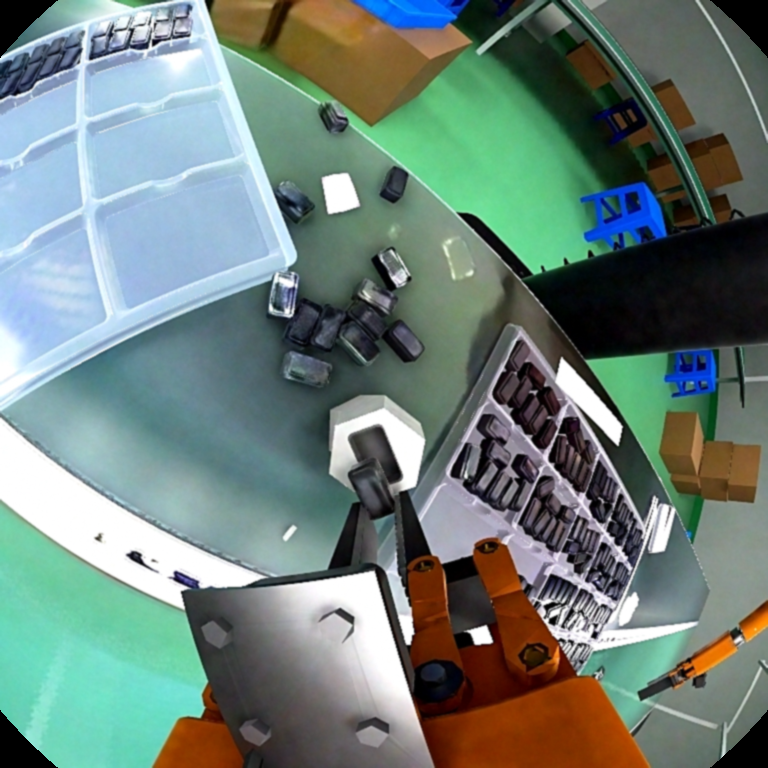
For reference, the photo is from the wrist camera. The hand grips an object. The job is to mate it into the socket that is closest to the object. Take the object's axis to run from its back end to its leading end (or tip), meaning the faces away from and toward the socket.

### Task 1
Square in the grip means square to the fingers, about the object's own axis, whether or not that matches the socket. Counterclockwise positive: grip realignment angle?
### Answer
-9.1°
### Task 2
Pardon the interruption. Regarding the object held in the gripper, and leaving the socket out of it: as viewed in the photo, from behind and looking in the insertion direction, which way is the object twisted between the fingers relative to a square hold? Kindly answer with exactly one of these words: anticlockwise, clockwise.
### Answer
anticlockwise
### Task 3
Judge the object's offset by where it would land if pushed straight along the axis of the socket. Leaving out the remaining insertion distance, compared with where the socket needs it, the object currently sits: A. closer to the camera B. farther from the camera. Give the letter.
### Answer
B
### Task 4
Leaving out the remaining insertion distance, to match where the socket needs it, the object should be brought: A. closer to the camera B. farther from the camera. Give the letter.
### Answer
A
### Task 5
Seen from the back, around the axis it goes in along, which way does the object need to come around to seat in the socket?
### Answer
Clockwise
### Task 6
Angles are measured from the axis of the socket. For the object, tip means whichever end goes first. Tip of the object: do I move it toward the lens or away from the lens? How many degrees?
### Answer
Toward the lens, 9.1°
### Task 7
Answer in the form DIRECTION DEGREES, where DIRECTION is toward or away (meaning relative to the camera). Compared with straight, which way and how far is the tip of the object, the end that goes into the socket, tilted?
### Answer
away 9.1
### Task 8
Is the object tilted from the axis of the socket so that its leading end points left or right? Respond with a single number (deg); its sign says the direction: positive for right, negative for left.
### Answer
1.3
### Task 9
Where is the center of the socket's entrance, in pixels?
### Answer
(376, 458)
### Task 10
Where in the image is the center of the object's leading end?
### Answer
(373, 485)
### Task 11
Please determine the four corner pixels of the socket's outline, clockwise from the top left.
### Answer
(348, 437), (381, 425), (402, 477), (371, 488)
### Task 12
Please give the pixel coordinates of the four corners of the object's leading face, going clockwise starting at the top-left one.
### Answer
(348, 466), (375, 455), (398, 502), (372, 513)
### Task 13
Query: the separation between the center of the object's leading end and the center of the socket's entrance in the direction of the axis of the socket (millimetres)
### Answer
3 mm
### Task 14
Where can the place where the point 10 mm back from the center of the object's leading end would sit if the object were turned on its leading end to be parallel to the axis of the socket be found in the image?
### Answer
(372, 494)
